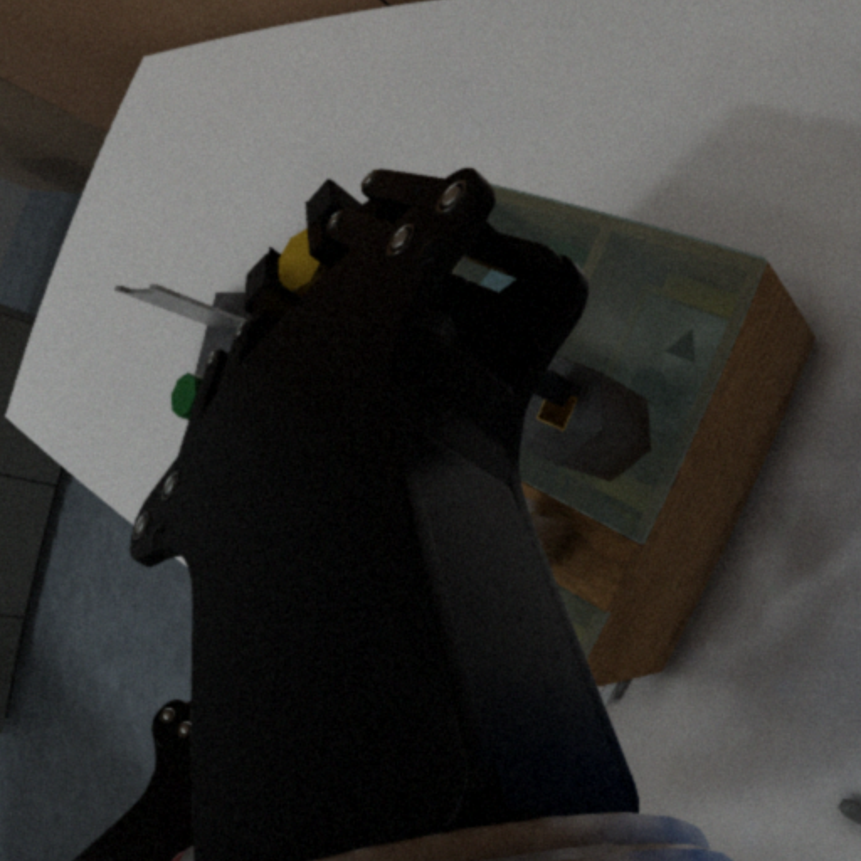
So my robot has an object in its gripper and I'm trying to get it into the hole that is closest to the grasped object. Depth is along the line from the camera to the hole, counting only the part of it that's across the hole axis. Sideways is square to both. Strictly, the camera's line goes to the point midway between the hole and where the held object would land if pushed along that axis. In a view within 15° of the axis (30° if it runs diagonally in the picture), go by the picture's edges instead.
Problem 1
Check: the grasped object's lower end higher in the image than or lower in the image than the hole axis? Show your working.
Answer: Leading end at (563, 391), hole at (556, 408)
Gap along the axis ≈ 0.8 mm
Pushed straight in, it lands at (564, 392)
Its miss has a component of 17.7 px toward the top of the picture
Scale that way ≈ 2.98 px/mm
Offset = 17.7 / 2.98 = 5.9 mm
=> higher
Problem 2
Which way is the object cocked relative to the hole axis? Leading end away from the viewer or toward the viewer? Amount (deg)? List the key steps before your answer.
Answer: If it were straight, the object would be seen about 32° from end-on
It's seen about 32° from end-on
Its rear end leans 32 - 32 = 0°
=> 0 degrees
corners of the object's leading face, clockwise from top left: (560, 376), (578, 386), (566, 407), (548, 397)
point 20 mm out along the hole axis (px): (526, 395)
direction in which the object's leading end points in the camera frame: [0.55, 0.26, 0.79]
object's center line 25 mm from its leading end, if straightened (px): (525, 373)
